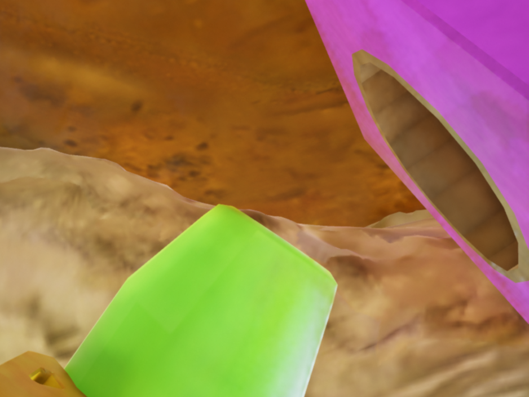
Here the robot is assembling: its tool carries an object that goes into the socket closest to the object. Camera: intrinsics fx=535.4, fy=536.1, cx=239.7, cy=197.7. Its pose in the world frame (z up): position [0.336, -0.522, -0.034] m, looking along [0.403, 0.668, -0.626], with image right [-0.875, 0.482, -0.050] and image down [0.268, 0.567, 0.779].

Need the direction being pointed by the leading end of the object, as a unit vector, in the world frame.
[-0.69, -0.17, -0.70]
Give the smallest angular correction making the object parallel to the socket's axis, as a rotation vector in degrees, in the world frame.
[4, 20, -9]
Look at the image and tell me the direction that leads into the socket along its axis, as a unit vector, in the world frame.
[-0.91, 0.00, -0.42]
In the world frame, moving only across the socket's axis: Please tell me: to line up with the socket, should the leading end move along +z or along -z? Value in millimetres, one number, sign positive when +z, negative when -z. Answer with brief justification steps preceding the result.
Move toward the bottom of the picture ≈ 4.4 mm, along [-0.32, 0.65, 0.69]
Move to the far side ≈ -2.1 mm, along [0.28, 0.76, -0.59]
z: 4.4 × 0.69 + -2.1 × -0.59 = 4.3 mm
Final answer: 4.3
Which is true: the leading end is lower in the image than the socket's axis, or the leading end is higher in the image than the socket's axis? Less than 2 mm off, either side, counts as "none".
higher
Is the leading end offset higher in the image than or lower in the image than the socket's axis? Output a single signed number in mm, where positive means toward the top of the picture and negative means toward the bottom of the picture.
4.4
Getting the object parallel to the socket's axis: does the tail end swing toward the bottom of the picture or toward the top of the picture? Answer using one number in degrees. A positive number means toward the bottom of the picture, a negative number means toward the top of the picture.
-22
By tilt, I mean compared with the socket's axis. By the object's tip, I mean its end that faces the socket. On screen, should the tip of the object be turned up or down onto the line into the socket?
down
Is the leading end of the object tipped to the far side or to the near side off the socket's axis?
far side
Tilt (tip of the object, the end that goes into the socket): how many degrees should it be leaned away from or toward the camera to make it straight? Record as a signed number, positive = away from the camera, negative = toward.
-5°
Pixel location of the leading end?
[281, 239]
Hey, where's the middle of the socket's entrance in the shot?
[432, 167]
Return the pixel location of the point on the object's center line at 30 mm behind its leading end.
[180, 389]
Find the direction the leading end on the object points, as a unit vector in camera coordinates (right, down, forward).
[0.56, -0.83, 0.04]
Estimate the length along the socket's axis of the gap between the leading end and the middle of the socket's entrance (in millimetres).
26.4 mm
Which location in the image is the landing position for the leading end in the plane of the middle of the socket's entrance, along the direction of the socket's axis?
[414, 147]
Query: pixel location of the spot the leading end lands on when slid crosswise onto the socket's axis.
[295, 261]
